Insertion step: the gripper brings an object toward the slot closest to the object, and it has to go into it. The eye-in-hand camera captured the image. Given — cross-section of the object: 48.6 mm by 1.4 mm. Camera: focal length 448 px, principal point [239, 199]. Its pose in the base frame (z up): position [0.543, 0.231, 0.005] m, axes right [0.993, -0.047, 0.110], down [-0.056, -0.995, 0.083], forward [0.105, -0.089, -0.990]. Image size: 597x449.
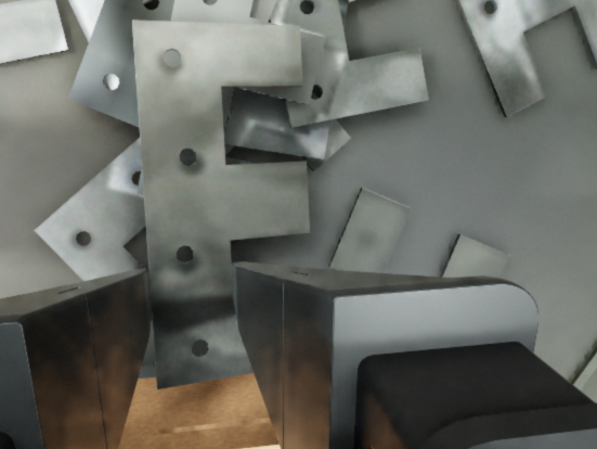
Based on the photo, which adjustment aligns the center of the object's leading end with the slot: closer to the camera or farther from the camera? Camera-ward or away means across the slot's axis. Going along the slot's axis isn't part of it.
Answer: Closer
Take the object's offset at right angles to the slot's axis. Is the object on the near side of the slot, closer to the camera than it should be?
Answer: No
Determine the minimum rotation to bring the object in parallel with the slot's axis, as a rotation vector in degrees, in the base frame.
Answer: [2, 0, 0]
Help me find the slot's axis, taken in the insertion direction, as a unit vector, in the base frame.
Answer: [0.00, -1.00, 0.00]
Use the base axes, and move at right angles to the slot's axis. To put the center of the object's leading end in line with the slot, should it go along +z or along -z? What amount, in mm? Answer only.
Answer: +z, 6 mm
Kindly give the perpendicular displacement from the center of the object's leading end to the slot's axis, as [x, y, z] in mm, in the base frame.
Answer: [-0.5, 0.0, 5.9]
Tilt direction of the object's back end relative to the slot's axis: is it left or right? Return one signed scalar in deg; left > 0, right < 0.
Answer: +1
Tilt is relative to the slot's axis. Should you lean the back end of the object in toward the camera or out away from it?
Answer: toward
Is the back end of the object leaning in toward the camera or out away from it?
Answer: away
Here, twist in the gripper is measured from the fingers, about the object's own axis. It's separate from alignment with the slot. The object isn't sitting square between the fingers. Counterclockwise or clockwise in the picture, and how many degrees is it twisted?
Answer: Counterclockwise, 9°
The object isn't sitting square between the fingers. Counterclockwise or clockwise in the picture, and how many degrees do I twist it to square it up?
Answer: Clockwise, 9°
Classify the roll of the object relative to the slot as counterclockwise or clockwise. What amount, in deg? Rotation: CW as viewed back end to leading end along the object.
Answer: Counterclockwise, 9 degrees
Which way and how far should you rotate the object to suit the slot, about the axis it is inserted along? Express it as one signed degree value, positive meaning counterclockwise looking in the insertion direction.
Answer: -9°
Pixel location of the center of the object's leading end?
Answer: [240, 374]
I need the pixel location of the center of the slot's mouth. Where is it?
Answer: [242, 422]
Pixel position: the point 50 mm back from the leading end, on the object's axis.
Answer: [230, 206]
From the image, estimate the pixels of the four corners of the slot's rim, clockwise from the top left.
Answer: [155, 429], [325, 411], [328, 416], [154, 434]
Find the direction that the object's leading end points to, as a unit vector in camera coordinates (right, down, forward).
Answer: [0.06, 1.00, 0.05]
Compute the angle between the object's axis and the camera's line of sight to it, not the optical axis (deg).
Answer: 66 degrees
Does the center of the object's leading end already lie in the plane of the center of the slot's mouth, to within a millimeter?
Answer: No
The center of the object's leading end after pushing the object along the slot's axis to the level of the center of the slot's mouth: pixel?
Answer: [241, 411]
